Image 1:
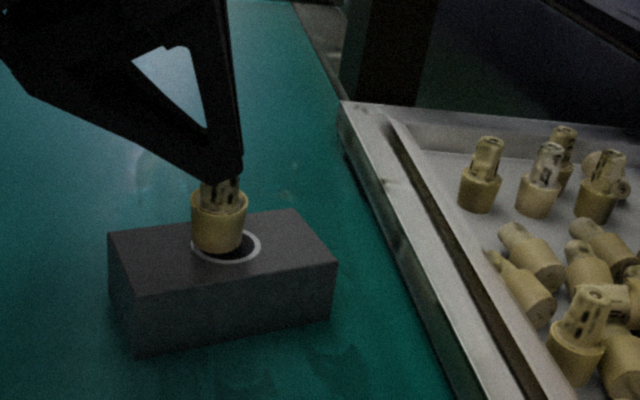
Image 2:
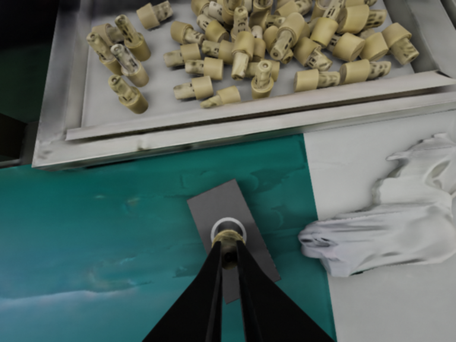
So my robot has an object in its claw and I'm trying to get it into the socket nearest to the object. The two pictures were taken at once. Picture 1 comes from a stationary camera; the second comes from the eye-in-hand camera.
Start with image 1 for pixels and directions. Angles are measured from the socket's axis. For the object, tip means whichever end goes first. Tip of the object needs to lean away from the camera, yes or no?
No

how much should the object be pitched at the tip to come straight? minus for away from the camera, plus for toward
+5.1°

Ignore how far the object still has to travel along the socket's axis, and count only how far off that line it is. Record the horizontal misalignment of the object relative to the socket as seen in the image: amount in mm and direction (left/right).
4 mm left

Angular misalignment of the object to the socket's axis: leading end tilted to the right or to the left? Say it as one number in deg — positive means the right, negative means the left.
-0.5
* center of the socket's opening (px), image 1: (226, 244)
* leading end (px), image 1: (216, 238)
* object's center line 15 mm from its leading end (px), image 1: (218, 208)
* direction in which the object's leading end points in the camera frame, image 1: [-0.14, 0.82, 0.55]
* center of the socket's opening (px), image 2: (228, 236)
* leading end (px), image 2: (228, 242)
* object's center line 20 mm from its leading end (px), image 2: (228, 248)
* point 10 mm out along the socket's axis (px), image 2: (227, 238)
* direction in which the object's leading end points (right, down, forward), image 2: [-0.01, 0.20, 0.98]
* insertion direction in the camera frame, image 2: [0.08, 0.19, 0.98]
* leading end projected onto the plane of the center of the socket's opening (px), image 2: (228, 241)
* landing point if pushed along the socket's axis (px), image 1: (216, 243)

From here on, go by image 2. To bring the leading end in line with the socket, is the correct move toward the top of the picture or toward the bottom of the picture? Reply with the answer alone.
up

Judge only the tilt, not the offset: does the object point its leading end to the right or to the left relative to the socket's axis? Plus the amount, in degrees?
5.0° left
